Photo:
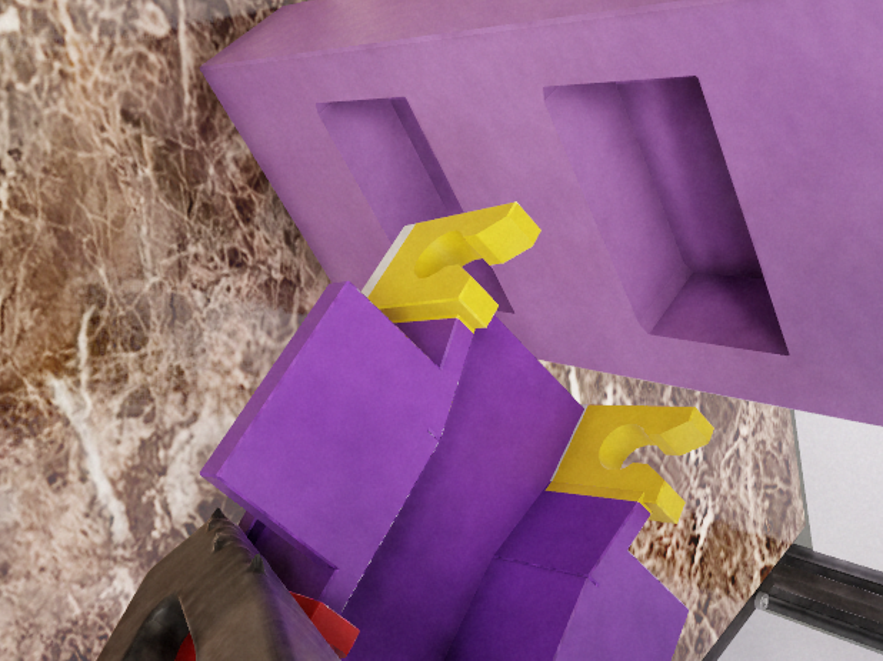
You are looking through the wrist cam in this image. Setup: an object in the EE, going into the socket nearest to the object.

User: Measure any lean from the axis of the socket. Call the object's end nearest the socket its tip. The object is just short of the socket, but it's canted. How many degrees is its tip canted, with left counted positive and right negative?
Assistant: +9.4°
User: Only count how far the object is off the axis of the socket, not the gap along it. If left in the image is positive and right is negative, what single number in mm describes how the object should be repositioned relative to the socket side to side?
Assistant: -3.8 mm
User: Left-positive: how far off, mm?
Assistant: 3.8 mm
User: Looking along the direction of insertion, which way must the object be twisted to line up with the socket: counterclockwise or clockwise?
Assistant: clockwise
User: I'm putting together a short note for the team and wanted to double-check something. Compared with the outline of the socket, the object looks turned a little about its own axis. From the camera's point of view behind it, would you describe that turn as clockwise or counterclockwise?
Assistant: Counterclockwise
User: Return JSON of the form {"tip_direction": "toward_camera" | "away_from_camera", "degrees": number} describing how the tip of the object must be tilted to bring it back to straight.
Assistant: {"tip_direction": "away_from_camera", "degrees": 3.3}
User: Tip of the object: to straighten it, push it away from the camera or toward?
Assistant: Away
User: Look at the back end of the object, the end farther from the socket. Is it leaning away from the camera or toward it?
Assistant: Away
